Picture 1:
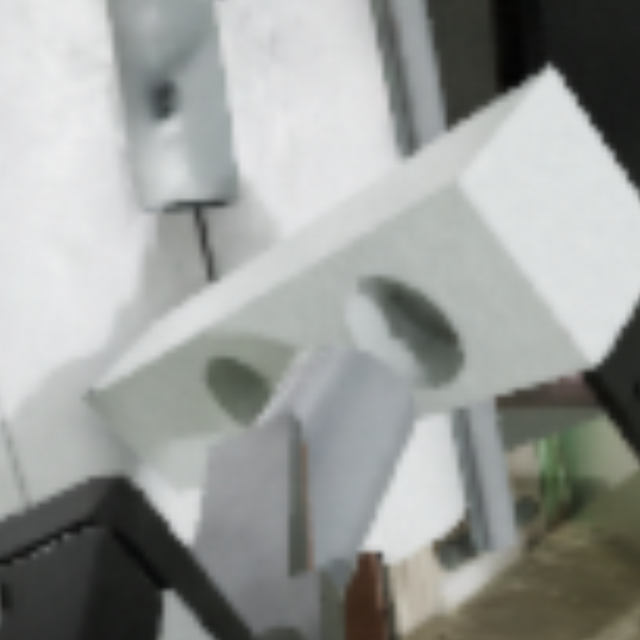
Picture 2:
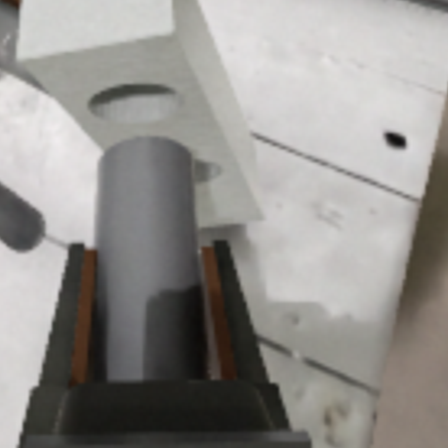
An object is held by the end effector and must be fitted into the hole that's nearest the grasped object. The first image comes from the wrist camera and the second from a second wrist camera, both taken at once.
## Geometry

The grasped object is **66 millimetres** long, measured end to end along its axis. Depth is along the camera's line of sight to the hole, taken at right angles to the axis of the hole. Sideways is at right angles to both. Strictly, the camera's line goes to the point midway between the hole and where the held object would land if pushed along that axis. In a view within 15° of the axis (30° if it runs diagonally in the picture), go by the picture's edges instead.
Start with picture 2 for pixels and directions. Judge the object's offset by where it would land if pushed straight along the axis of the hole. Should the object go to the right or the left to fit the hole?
It should go to the left.
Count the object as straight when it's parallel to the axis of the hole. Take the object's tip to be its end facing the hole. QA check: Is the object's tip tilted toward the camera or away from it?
The tip is tilted 15° away from the camera.
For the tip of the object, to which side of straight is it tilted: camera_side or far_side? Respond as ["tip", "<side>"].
["tip", "far_side"]
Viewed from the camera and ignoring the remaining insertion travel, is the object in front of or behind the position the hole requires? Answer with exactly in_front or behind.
behind
